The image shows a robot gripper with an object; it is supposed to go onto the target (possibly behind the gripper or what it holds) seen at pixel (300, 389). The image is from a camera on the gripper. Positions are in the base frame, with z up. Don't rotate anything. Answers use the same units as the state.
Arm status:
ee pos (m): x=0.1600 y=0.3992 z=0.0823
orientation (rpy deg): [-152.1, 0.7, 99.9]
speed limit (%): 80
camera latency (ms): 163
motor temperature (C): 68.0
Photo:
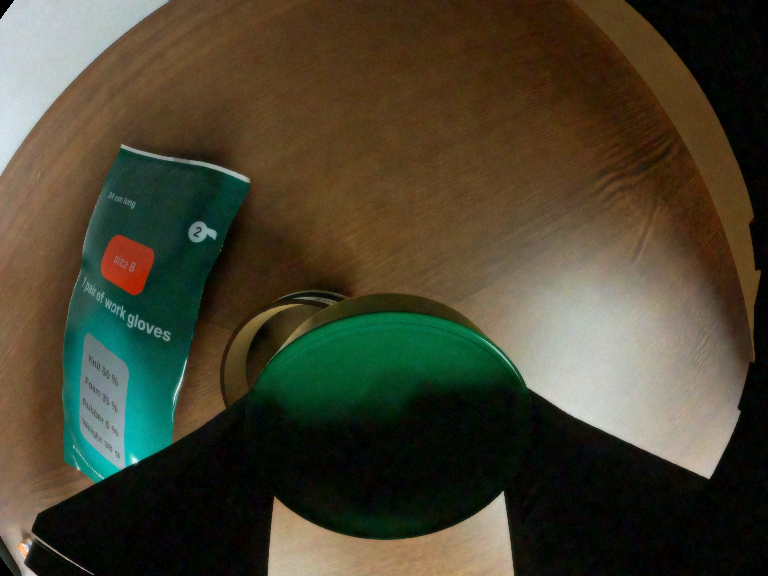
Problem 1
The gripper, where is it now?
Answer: x=0.1600 y=0.3992 z=0.0823
